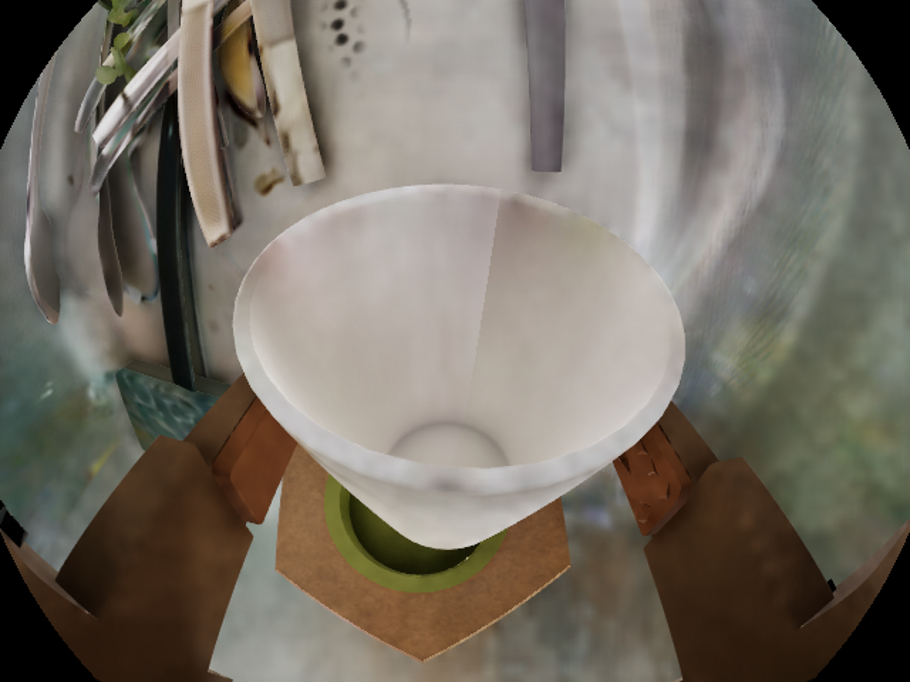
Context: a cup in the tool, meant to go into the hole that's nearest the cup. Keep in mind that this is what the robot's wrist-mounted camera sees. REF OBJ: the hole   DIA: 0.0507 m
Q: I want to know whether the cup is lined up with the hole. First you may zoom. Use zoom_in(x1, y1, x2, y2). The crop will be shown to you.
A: zoom_in(210, 202, 690, 682)
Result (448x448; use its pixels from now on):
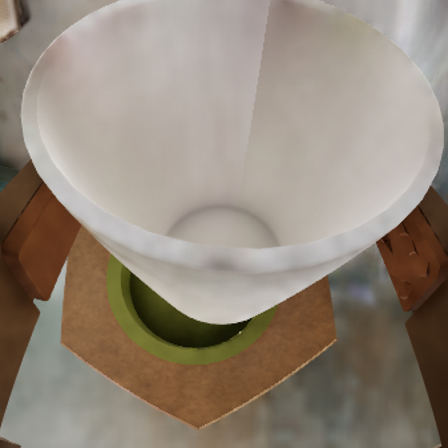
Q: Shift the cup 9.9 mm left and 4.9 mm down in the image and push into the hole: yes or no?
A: No. Tilt the cup's rear end 3 degrees left and 8 degrees down in the image, pivoting on its leading end. Then make that move, and slide it straight in.
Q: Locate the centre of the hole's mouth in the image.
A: [191, 277]
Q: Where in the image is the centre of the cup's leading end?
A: [220, 259]
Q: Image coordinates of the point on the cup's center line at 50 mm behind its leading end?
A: [229, 166]
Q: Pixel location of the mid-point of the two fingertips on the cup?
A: [229, 156]
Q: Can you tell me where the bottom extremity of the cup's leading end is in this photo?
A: [220, 325]
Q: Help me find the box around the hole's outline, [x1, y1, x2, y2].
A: [120, 211, 265, 348]
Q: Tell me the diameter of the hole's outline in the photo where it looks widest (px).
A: 145 px
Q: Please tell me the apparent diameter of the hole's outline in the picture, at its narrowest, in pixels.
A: 138 px
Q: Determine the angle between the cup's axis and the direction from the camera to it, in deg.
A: 21 degrees
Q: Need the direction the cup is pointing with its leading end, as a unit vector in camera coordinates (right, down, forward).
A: [-0.05, 0.71, 0.71]
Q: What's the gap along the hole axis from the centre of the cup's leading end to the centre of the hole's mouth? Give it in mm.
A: Unclear from nearly end-on: about 0 to 9 mm. A look from the side would settle it.
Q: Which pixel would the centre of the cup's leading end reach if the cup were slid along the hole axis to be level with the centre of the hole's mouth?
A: [220, 264]
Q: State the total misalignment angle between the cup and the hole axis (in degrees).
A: 8 degrees
